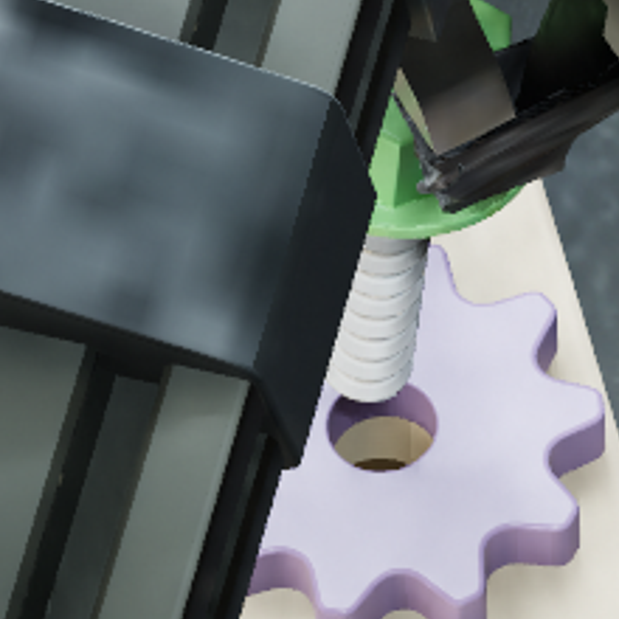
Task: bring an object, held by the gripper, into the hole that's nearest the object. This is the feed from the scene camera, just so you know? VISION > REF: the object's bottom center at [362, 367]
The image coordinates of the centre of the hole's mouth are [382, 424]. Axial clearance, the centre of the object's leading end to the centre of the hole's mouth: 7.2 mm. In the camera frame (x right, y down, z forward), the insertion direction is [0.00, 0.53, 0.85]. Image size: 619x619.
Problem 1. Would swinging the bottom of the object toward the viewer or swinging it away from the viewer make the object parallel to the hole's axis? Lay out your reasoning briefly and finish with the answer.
If it were straight, the object would be seen about 33° from end-on
It's seen about 38° from end-on
Its top leans 38 - 33 = 5° away from the viewer, so its bottom points toward the viewer
Answer: Away
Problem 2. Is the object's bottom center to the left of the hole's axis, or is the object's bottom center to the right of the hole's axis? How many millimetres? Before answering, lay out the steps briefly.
Bottom at [362, 367], hole at [382, 424]
Gap along the axis ≈ 7.2 mm
Pushed straight in, it lands at [364, 400]
Its miss has a component of 15.1 px to the left
Scale that way ≈ 8.31 px/mm
Offset = 15.1 / 8.31 = 1.8 mm
Answer: Left, 1.8 mm
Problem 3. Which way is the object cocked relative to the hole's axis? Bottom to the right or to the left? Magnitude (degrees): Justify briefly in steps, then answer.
Bottom at [362, 367]
30 mm back along its center line: [382, 210]
If it were straight, that would be at [350, 227]
The difference has a component of 33.0 px to the right
At about 8.62 px/mm, that's 33.0 / 8.62 = 3.8 mm
Its top leans asin(3.8 / 30) = 7° that way, so its bottom points to the left
Answer: Left, 7°
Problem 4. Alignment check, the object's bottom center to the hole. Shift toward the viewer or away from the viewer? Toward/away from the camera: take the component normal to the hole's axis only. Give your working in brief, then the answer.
Bottom at [362, 367], hole at [382, 424]
Gap along the axis ≈ 7.2 mm
Pushed straight in, it lands at [364, 400]
Its miss has a component of 25.9 px away from the viewer
Scale that way ≈ 6.99 px/mm
Offset = 25.9 / 6.99 = 3.7 mm
Answer: Toward
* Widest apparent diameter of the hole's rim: 109 px
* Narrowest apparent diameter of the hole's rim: 92 px
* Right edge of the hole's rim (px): [436, 420]
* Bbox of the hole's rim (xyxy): [327, 379, 436, 471]
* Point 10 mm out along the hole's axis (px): [378, 379]
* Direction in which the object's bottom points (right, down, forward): [-0.12, 0.60, 0.79]
